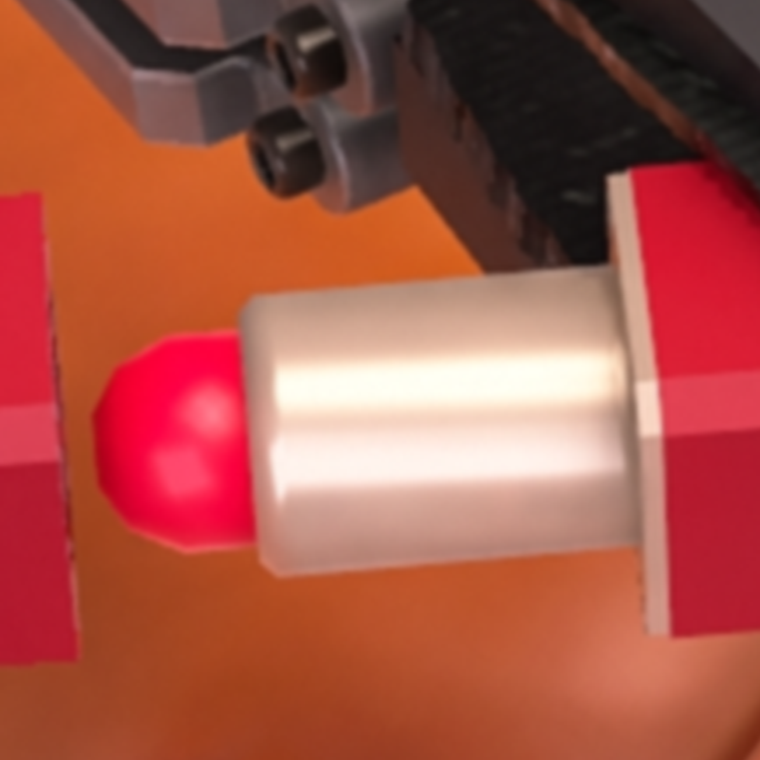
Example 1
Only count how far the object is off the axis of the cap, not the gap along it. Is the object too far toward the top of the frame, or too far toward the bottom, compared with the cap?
Too far toward the bottom
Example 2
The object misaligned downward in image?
Yes
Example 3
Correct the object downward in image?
No
